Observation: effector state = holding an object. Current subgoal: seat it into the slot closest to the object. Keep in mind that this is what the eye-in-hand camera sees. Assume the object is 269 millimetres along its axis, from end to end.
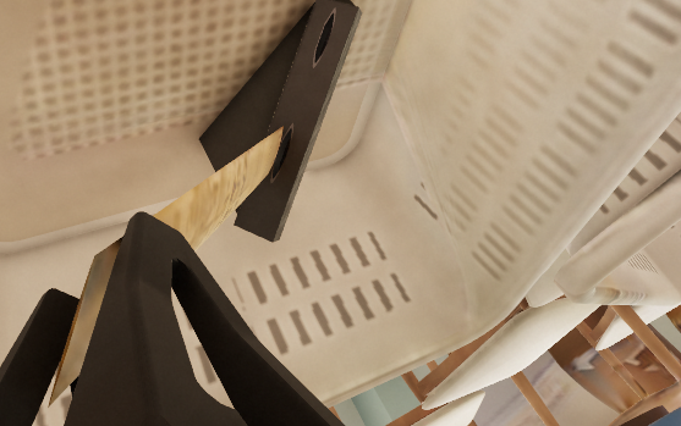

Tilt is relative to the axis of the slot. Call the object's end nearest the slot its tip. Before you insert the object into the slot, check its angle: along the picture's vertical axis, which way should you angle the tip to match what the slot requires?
Down

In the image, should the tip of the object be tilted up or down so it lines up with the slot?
down

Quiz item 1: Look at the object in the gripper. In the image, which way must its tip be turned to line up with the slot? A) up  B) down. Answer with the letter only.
B

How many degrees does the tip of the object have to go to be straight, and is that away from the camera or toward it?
8°, toward the camera

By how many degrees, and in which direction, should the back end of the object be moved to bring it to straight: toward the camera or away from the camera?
8°, away from the camera

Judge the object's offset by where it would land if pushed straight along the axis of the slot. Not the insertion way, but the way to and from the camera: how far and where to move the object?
3.4 mm closer to the camera

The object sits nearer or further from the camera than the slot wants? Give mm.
Further, 3.4 mm.
